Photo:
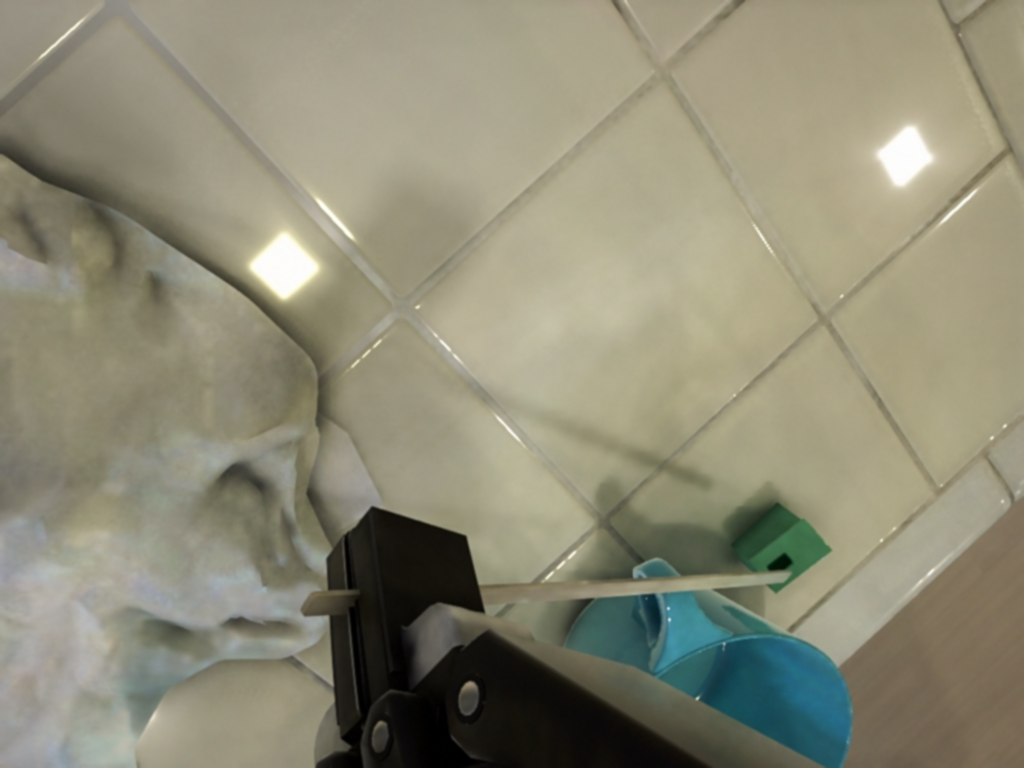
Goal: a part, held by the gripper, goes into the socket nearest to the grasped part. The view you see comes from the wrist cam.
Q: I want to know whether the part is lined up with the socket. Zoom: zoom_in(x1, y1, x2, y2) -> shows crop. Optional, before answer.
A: zoom_in(740, 510, 860, 630)
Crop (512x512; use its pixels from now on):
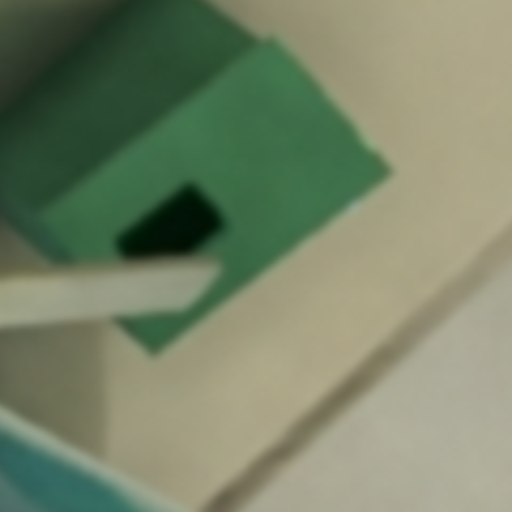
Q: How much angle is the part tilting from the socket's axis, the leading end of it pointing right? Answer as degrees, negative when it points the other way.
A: +27
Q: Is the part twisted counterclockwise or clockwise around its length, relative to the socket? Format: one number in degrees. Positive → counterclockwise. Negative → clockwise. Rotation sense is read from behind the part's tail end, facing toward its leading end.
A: +9
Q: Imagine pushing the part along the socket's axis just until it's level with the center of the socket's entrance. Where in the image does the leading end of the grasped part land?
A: (178, 270)
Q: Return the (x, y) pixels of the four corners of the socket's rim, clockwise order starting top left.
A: (110, 241), (193, 177), (235, 227), (151, 291)
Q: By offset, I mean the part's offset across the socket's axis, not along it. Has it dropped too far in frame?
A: Yes
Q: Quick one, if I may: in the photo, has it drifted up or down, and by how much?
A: Down, 2.9 mm
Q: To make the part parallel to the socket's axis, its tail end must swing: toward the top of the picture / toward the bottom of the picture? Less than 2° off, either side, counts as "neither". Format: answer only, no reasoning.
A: neither
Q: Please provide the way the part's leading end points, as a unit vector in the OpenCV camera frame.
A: [0.67, 0.15, 0.73]
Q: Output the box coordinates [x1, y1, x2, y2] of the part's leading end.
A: [174, 252, 227, 311]
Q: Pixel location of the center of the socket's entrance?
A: (172, 234)
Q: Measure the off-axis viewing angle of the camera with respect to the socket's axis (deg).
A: 3
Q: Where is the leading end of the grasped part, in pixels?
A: (200, 282)
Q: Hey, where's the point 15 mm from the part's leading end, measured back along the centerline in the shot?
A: (110, 287)
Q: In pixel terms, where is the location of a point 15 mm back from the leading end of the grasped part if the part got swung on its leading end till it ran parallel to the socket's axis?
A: (212, 288)
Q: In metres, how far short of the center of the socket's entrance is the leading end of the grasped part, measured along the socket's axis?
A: Can't tell exactly from nearly end-on: roughly 0.0150 to 0.0470 m. A side view would help.
